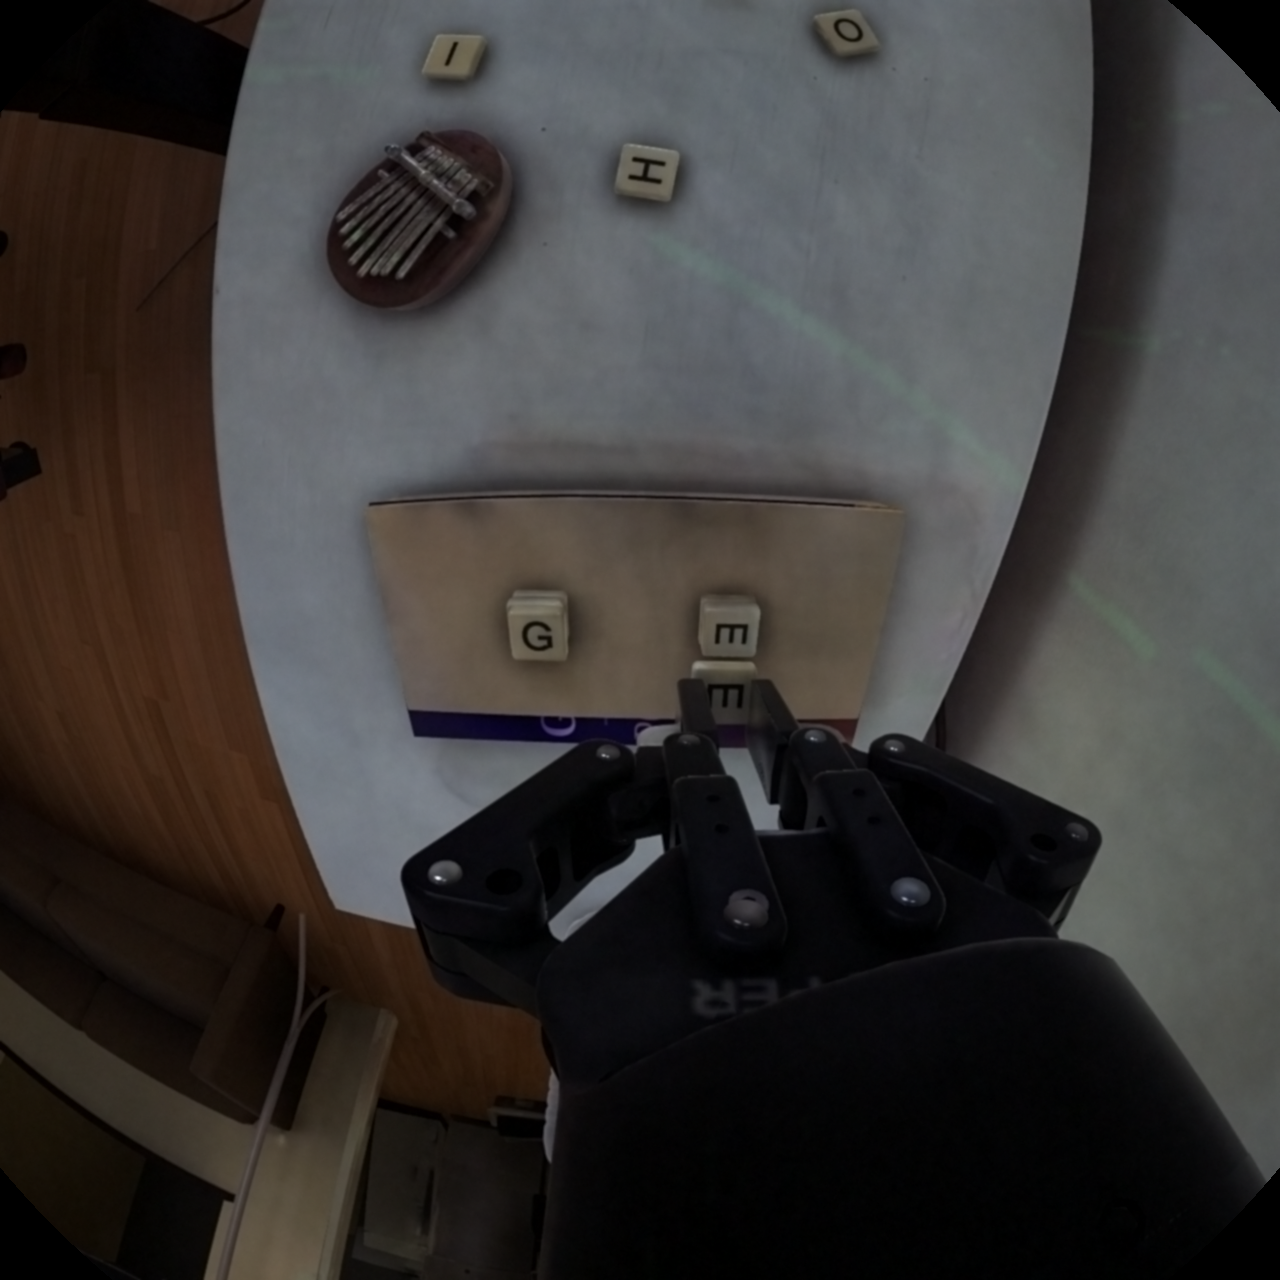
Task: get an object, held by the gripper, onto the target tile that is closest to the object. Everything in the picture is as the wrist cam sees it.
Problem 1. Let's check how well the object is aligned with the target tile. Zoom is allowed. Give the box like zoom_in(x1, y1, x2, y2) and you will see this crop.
zoom_in(650, 580, 820, 750)
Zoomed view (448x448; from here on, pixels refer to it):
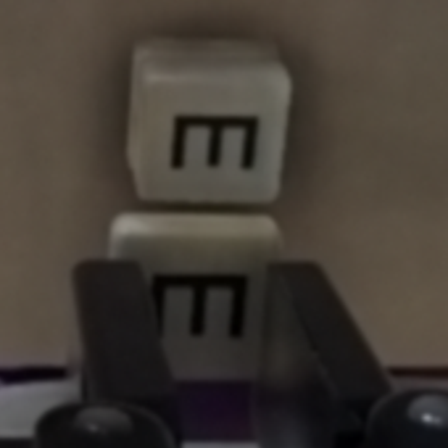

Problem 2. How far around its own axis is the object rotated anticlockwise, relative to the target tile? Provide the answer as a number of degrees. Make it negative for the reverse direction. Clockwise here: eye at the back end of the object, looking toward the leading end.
-1

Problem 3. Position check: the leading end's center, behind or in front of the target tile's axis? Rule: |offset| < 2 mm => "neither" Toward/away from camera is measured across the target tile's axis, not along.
behind

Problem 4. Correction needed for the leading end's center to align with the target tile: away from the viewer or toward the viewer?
toward

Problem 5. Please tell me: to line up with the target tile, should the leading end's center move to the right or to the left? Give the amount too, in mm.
right, 6.8 mm

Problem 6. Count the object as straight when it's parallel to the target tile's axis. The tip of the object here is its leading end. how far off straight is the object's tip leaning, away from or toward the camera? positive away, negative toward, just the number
+12°

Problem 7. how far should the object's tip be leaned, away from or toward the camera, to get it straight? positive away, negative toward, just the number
-12°

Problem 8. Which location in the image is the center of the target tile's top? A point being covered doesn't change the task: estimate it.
(213, 142)

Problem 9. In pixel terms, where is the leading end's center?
(188, 290)

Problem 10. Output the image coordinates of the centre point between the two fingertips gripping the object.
(189, 342)

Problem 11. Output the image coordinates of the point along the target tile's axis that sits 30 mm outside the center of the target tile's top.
(244, 271)

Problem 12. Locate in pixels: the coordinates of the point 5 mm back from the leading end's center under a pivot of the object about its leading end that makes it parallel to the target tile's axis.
(192, 315)

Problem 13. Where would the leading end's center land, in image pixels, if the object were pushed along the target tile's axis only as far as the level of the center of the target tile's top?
(167, 172)

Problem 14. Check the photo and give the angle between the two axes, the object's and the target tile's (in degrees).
13 deg
